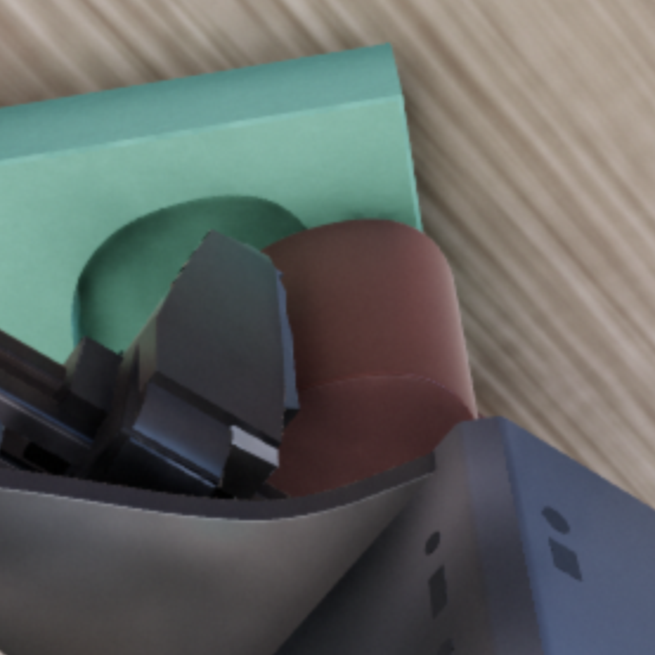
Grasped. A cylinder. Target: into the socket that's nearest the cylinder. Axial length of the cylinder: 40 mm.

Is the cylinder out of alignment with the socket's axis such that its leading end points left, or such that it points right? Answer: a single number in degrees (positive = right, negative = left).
0
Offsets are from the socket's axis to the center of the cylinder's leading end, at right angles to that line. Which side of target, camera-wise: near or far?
Far.
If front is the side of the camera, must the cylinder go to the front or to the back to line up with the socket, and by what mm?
To the front, 1.8 mm.
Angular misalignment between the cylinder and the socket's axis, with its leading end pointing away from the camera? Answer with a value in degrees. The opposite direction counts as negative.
1
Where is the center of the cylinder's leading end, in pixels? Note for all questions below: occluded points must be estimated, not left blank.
[334, 340]
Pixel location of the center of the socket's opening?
[200, 325]
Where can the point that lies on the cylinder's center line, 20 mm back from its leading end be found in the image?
[341, 419]
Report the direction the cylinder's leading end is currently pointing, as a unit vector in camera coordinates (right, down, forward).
[-0.02, -0.45, 0.89]
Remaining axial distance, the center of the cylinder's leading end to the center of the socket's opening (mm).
1.8 mm
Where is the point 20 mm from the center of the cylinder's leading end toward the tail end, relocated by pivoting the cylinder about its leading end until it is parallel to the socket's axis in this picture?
[342, 420]
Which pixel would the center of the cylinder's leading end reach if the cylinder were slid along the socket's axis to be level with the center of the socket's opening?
[334, 333]
